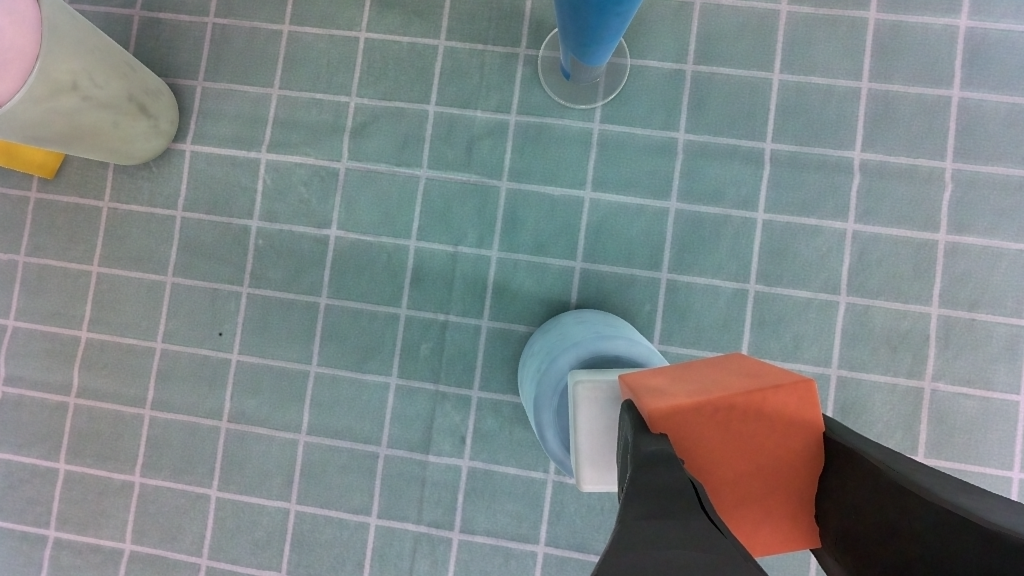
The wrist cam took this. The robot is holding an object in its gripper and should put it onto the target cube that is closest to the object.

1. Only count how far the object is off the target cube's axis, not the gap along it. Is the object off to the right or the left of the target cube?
It's off to the right.
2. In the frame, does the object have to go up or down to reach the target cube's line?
It has to go down in the frame.
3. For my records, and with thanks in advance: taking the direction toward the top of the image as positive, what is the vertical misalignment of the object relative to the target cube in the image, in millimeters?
+6 mm
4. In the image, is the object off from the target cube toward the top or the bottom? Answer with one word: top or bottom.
top
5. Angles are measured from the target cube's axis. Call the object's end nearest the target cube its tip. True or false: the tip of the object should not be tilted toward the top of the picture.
True
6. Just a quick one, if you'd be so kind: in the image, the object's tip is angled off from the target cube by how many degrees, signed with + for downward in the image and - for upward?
-4°
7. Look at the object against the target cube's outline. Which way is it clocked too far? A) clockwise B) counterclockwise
B
